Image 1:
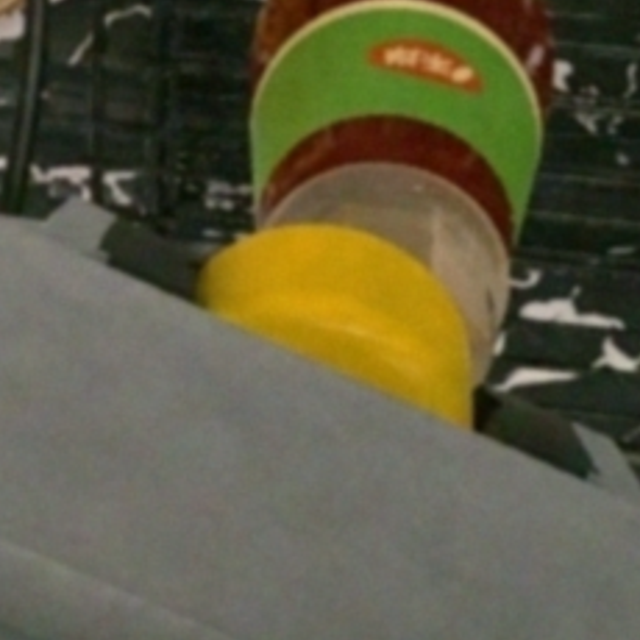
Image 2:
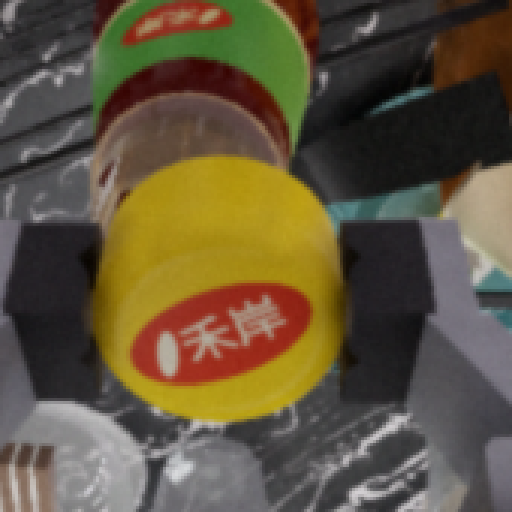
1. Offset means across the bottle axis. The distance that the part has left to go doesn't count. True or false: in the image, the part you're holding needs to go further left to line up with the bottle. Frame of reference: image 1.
False
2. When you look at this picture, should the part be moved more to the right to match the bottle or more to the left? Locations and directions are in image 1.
right
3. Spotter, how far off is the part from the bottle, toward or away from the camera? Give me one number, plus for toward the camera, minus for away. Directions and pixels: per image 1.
+2 mm
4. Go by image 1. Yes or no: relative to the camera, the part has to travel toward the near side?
No
